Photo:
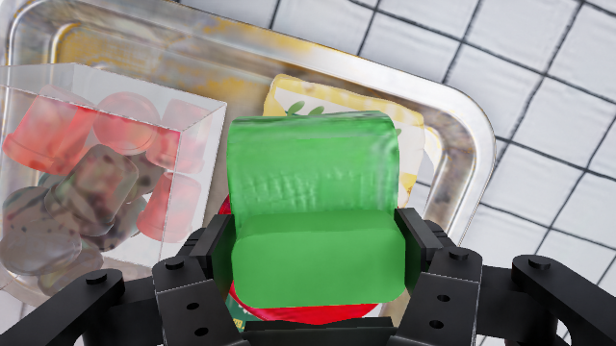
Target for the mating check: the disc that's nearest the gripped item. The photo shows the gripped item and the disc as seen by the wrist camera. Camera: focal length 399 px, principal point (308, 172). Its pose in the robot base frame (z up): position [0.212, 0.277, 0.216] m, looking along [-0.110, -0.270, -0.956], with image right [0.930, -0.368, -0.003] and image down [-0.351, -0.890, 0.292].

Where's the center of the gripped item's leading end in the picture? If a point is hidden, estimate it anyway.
(311, 181)

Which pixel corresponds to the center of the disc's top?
(310, 251)

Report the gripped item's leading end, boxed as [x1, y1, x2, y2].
[235, 109, 380, 247]

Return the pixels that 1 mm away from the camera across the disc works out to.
1.8

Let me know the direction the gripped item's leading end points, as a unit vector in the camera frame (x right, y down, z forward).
[-0.01, -0.26, 0.97]

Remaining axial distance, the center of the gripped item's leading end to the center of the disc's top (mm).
3 mm

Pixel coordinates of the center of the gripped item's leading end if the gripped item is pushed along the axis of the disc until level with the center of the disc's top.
(310, 180)

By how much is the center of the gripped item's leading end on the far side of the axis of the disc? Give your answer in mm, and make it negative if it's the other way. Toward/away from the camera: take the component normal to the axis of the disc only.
-37

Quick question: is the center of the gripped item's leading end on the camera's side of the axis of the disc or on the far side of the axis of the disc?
camera's side

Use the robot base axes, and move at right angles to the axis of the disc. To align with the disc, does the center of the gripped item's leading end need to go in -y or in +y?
-y

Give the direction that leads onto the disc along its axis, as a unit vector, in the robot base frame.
[0.00, 0.00, -1.00]

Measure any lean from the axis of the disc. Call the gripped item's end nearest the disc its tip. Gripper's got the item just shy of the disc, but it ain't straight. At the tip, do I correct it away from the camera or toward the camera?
Toward

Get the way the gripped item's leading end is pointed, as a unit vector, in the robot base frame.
[-0.02, -0.03, -1.00]
